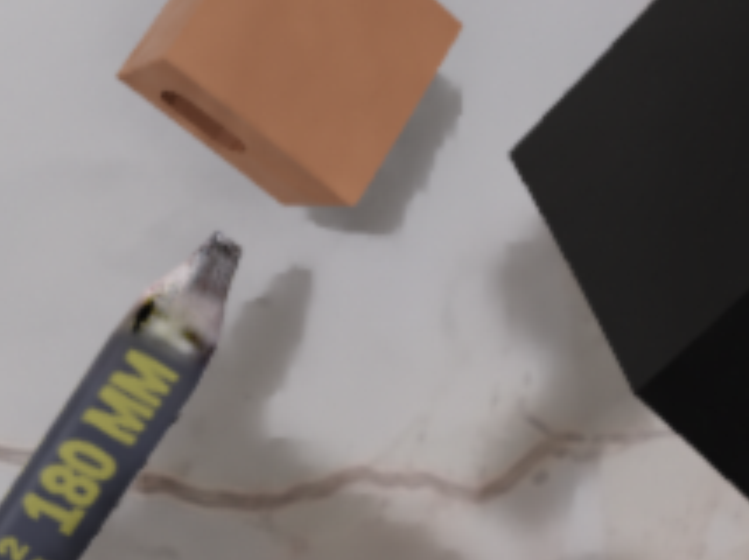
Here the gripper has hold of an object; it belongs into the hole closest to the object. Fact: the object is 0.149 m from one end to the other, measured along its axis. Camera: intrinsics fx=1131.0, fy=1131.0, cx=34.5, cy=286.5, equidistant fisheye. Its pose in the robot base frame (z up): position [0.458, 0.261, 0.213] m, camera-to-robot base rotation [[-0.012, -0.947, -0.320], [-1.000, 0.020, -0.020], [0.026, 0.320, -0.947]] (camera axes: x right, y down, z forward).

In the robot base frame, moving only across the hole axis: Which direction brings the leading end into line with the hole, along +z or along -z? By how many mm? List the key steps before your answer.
Move right ≈ -12.0 mm, along [-0.51, -0.81, 0.28]
Move farther from the camera ≈ 9.2 mm, along [-0.41, -0.05, -0.91]
z: -12.0 × 0.28 + 9.2 × -0.91 = -11.7 mm
Answer: -z, 11.7 mm
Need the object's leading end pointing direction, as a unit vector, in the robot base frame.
[0.78, -0.57, -0.27]
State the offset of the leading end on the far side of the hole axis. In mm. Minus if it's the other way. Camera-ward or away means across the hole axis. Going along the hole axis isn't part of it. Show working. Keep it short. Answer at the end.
Leading end at (230, 239), hole at (203, 122)
Gap along the axis ≈ 14.0 mm
Pushed straight in, it lands at (284, 155)
Its miss has a component of 17.6 px closer to the camera
Scale that way ≈ 1.92 px/mm
Offset = 17.6 / 1.92 = 9.2 mm
Answer: -9.2
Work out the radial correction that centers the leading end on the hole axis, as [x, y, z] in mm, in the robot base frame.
[2.4, 9.3, -11.7]
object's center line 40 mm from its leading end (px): (65, 490)
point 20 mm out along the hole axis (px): (127, 236)
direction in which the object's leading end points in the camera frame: [0.55, -0.84, 0.02]
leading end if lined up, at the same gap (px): (150, 201)
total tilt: 2°
